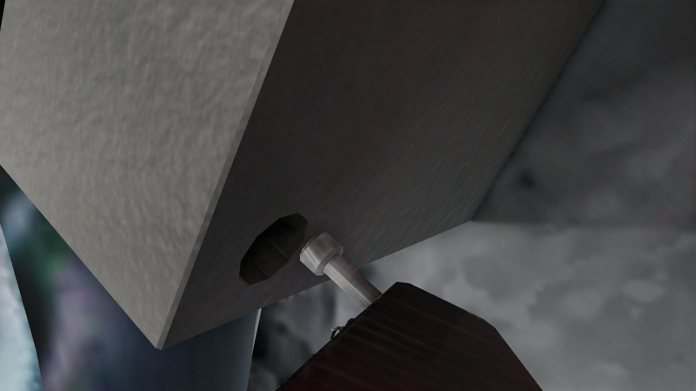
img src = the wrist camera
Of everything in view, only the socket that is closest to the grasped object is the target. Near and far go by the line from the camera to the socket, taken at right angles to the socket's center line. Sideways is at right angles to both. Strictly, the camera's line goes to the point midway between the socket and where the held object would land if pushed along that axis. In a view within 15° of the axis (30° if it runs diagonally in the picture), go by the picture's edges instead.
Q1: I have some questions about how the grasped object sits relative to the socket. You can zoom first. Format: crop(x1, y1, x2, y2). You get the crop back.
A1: crop(170, 120, 390, 340)
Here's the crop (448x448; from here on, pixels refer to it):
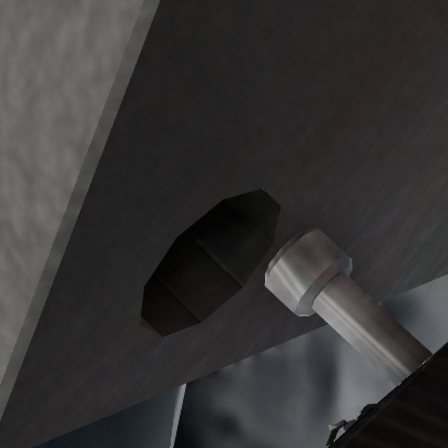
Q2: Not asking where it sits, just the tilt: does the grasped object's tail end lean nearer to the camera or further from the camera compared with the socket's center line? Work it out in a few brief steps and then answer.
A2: If it were straight, the grasped object would be seen about 66° from end-on
It's seen about 74° from end-on
Its tail end leans 74 - 66 = 8° further from the camera, so its leading end points nearer to the camera
Answer: Further
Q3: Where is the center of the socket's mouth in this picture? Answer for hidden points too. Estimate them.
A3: (211, 263)
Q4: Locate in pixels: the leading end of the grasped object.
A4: (288, 253)
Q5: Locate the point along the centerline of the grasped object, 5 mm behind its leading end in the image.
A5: (356, 316)
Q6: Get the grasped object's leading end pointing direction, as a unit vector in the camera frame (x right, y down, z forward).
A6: [-0.72, -0.63, 0.28]
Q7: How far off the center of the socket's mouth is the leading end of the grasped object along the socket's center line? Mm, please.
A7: 2.9 mm
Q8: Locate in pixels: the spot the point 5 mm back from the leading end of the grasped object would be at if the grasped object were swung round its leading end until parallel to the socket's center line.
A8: (353, 314)
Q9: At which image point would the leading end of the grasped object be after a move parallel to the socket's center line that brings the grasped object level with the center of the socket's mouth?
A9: (251, 219)
